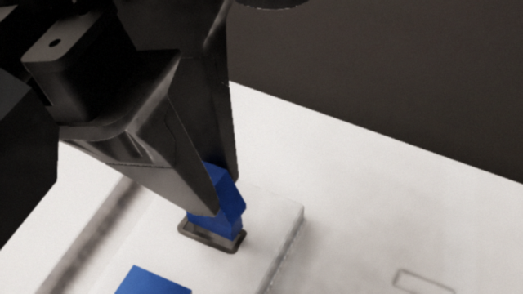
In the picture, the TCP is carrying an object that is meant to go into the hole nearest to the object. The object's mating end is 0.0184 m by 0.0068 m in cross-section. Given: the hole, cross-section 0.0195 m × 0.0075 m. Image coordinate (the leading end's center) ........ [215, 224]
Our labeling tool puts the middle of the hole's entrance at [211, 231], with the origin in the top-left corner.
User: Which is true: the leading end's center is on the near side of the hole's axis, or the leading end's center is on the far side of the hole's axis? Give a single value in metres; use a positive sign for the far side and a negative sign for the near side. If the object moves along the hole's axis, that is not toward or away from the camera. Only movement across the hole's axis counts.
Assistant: +0.001

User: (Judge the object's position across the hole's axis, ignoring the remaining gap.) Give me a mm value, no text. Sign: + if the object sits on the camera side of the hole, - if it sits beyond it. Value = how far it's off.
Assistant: -1

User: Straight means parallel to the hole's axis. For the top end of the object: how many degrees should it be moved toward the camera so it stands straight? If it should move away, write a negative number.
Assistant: +3°

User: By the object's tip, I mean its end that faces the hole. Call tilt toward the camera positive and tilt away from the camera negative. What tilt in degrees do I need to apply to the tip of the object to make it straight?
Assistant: -3°

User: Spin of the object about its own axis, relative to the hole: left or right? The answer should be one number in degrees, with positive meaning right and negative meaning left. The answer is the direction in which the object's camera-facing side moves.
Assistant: -5

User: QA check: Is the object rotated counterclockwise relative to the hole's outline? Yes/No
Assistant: No

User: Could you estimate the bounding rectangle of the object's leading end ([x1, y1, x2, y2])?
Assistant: [187, 207, 243, 241]

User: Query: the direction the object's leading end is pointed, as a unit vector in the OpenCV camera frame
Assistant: [0.06, 0.67, 0.74]

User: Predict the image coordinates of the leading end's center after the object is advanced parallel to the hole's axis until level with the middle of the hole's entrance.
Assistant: [215, 227]
